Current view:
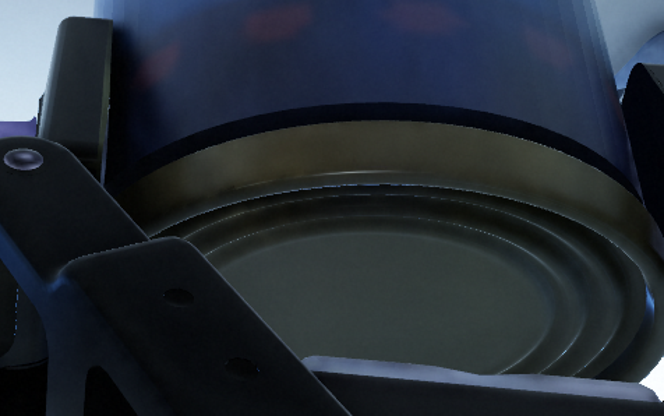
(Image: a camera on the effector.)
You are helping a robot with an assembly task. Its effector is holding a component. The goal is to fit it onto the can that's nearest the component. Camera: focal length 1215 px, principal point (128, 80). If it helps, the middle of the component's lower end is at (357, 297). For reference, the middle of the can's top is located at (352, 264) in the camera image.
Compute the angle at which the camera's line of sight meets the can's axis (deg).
63°

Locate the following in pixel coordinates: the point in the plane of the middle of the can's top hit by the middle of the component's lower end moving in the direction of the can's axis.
(355, 265)

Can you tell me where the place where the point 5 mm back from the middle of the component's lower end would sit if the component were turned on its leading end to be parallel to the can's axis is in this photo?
(360, 334)

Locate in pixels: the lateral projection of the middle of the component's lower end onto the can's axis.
(354, 296)

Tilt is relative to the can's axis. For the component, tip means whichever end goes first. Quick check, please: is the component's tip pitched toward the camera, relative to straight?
No

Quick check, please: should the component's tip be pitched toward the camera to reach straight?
Yes

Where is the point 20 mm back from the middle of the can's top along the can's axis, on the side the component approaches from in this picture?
(362, 413)

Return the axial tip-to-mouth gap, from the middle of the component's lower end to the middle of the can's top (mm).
5 mm

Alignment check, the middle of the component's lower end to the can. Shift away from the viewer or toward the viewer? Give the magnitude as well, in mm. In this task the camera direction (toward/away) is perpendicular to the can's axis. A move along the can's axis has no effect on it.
0 mm

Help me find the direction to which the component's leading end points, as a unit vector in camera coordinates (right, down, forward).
[0.06, -0.77, 0.64]
